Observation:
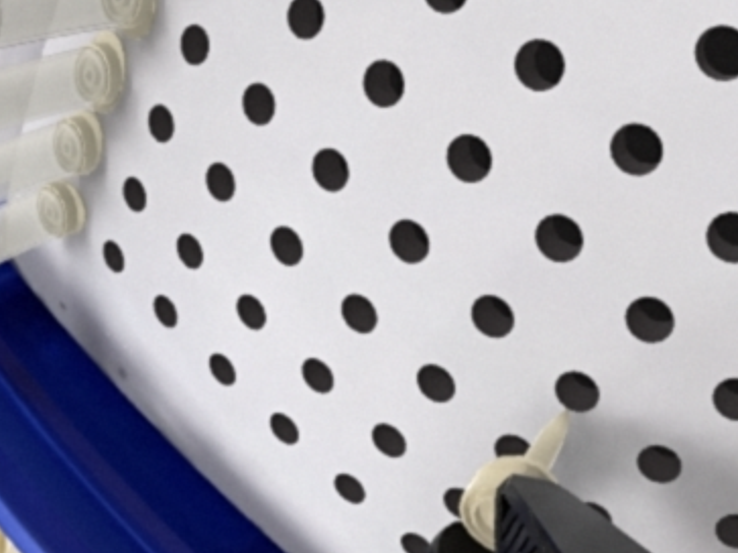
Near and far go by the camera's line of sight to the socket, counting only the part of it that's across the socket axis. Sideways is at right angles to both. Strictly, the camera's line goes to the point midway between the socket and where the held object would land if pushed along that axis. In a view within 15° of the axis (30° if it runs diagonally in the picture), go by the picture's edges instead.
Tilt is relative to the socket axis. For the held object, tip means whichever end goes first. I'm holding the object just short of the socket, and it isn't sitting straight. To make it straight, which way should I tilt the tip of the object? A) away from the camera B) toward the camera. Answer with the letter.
A
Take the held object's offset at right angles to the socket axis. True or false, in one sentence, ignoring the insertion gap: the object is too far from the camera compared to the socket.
True, it is too far from the camera.
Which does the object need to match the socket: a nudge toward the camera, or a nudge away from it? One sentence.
It needs a nudge toward the camera.
